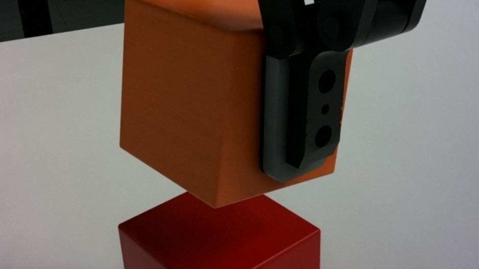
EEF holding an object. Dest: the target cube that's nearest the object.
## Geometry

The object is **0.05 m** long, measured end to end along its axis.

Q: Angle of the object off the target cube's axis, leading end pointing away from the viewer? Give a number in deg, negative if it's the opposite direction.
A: -8

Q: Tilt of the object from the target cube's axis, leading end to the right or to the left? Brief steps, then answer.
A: Leading end at (225,161)
50 mm back along its center line: (240,6)
If it were straight, that would be at (217,13)
The difference has a component of 24.5 px to the right
At about 3.42 px/mm, that's 24.5 / 3.42 = 7.2 mm
Its tail end leans asin(7.2 / 50) = 8° that way, so its leading end points to the left
=> Left
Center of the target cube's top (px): (217,226)
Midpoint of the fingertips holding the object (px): (232,125)
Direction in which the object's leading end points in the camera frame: [-0.09, 0.94, 0.34]
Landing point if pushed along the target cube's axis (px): (229,226)
